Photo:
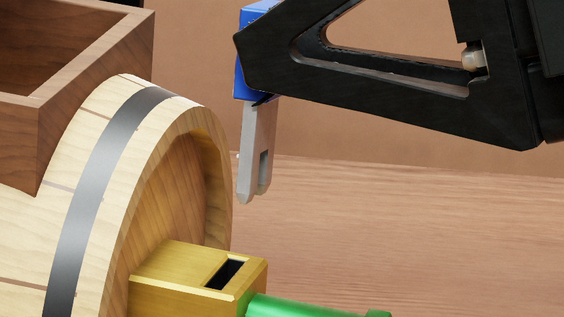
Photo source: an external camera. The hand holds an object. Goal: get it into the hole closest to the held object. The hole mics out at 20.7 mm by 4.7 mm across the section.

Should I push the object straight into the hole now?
No. Swing the object's back end 12° toward the viewer, pivoting on its bottom. Move the object 5.9 mm to the left and 4.0 mm away from the viewer. Then guide it straight in.
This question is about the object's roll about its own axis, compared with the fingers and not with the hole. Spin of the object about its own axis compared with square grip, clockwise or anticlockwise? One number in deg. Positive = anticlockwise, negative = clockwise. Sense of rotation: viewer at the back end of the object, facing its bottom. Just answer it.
-1
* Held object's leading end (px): (252, 198)
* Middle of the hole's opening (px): (224, 271)
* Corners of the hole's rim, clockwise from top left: (228, 254), (247, 258), (221, 289), (201, 285)
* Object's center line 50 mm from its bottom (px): (269, 8)
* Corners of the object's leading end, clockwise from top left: (236, 203), (257, 191), (268, 193), (247, 205)
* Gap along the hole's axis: 23.5 mm
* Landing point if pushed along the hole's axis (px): (246, 280)
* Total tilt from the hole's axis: 12°
